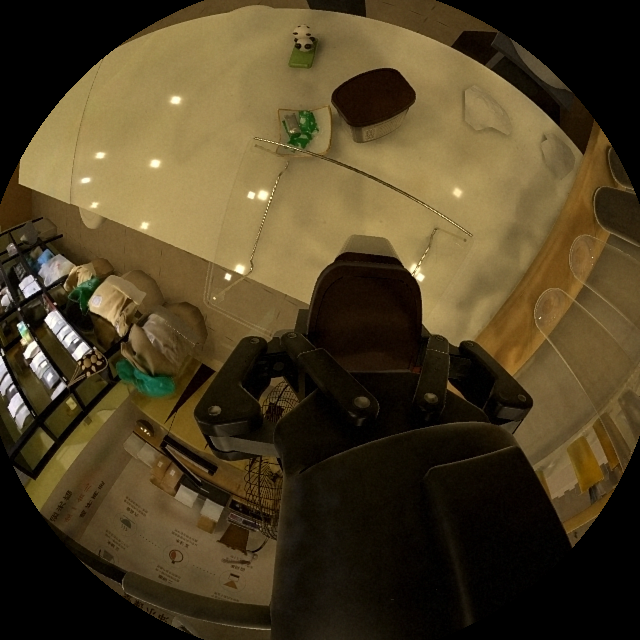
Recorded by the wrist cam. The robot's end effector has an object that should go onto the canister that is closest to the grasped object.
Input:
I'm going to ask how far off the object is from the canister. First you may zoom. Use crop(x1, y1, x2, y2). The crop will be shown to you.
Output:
crop(240, 150, 520, 430)
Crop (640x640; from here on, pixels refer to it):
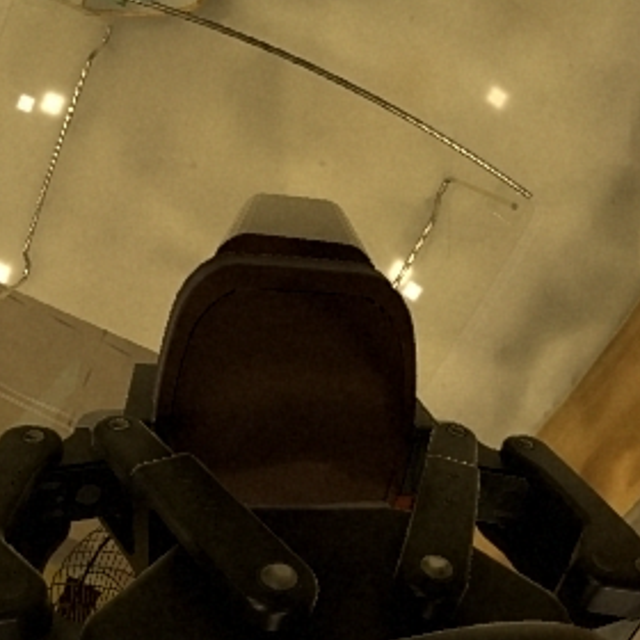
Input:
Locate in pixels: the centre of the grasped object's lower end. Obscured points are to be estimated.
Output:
(279, 437)
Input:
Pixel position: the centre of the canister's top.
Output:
(283, 368)
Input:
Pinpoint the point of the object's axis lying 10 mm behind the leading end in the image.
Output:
(285, 453)
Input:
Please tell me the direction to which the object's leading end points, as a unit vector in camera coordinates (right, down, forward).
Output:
[0.00, -0.32, 0.95]
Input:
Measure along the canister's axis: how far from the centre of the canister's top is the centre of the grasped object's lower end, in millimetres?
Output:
43.3 mm
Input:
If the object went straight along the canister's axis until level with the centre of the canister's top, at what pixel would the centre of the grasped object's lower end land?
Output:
(283, 368)
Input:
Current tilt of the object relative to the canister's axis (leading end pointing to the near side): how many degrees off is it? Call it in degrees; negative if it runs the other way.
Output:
-10
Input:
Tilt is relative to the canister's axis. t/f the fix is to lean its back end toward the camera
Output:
false
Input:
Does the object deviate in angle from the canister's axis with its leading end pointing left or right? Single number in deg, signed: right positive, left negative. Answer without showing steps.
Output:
-11
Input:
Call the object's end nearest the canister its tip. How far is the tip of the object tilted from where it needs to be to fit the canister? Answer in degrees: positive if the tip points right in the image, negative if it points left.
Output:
-11°
